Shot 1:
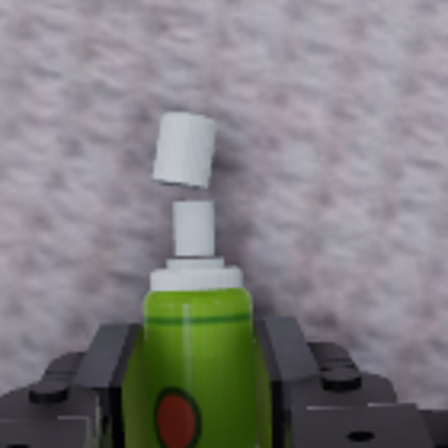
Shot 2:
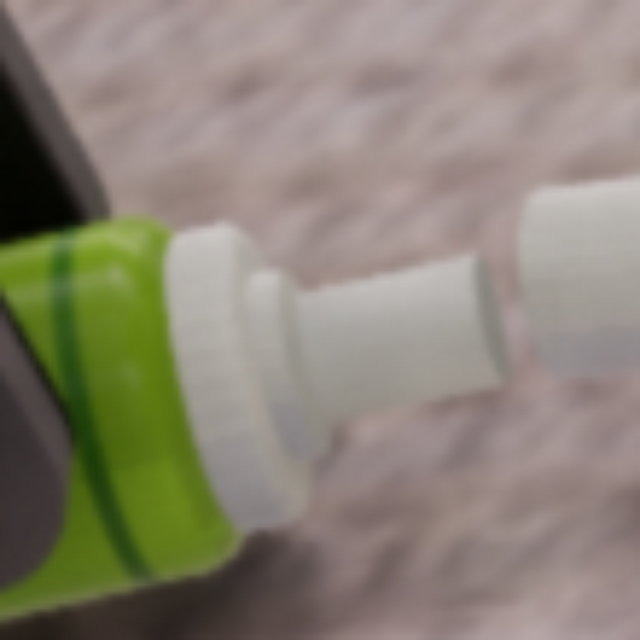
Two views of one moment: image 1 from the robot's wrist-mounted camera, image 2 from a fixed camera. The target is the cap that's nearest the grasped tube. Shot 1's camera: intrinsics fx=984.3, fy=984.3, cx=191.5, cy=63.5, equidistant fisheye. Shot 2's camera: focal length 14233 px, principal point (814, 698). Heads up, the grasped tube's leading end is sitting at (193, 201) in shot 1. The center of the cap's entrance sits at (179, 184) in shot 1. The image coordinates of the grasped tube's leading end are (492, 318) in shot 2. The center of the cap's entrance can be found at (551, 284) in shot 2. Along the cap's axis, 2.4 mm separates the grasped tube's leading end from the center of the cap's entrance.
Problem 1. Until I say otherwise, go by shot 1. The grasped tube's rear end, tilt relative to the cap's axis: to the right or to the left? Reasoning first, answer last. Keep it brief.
Leading end at (193, 201)
30 mm back along its center line: (200, 384)
If it were straight, that would be at (166, 382)
The difference has a component of 34.1 px to the right
At about 6.17 px/mm, that's 34.1 / 6.17 = 5.5 mm
Its rear end leans asin(5.5 / 30) = 11° that way, so its leading end points to the left
Answer: right

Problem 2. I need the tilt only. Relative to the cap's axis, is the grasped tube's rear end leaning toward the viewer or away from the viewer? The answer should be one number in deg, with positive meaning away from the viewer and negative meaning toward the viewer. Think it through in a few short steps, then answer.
If it were straight, the grasped tube would be seen about 86° from end-on
It's seen about 87° from end-on
Its rear end leans 87 - 86 = 1° away from the viewer, so its leading end points toward the viewer
Answer: 1
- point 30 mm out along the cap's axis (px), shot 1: (153, 365)
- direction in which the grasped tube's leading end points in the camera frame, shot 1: [-0.04, -0.98, 0.19]
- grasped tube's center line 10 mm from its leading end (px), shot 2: (293, 365)
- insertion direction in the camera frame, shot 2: [0.95, -0.11, -0.30]
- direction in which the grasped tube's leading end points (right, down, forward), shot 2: [0.96, -0.22, -0.15]
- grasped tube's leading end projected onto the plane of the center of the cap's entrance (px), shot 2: (540, 312)
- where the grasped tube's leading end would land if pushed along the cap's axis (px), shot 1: (195, 187)
